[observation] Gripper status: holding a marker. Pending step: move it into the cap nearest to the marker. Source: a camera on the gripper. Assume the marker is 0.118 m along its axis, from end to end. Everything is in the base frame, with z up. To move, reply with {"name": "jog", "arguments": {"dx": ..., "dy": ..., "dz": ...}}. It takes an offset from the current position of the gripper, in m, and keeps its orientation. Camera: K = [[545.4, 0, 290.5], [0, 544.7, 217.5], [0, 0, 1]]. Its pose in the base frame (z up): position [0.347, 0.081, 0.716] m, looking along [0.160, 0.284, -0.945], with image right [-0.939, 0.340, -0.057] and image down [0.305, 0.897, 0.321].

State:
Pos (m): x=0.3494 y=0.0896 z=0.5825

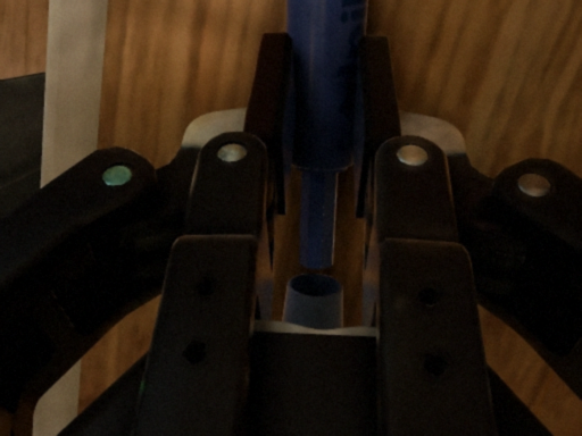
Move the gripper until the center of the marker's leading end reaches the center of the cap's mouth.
{"name": "jog", "arguments": {"dx": 0.0027, "dy": 0.0068, "dz": -0.0018}}

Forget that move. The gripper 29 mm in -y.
{"name": "jog", "arguments": {"dx": 0.0000, "dy": -0.0290, "dz": 0.0000}}
